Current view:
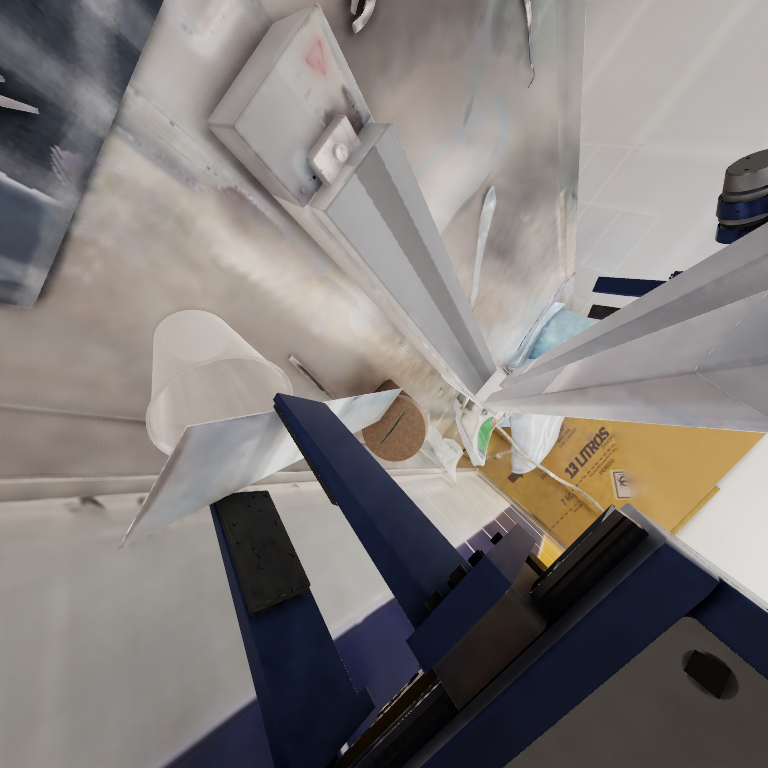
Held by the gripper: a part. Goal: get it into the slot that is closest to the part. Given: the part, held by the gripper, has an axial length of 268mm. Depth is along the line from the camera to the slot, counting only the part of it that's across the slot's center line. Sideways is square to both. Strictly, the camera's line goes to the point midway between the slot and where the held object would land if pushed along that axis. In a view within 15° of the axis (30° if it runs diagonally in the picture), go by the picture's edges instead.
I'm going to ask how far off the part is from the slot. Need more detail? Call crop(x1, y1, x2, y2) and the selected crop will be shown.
crop(280, 330, 440, 490)
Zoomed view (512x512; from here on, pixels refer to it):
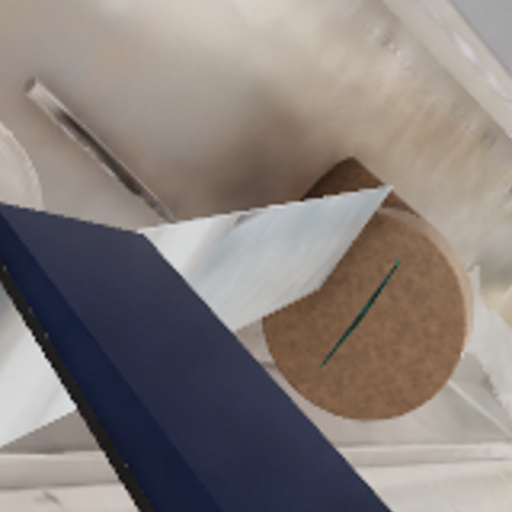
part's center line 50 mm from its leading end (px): (314, 252)

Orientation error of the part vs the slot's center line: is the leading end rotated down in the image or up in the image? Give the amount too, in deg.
down, 1°

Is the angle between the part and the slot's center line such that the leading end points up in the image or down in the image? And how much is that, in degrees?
down, 1°
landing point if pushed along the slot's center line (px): (355, 237)
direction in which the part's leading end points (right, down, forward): [0.29, -0.02, 0.96]
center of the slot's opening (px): (360, 316)
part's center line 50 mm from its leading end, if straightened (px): (317, 254)

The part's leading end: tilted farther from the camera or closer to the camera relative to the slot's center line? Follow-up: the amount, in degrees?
0°

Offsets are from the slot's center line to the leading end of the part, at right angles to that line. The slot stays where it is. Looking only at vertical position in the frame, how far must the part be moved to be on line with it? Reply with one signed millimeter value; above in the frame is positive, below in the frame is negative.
-26.4 mm

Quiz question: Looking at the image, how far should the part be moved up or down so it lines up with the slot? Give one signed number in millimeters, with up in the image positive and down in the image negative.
-26.4 mm
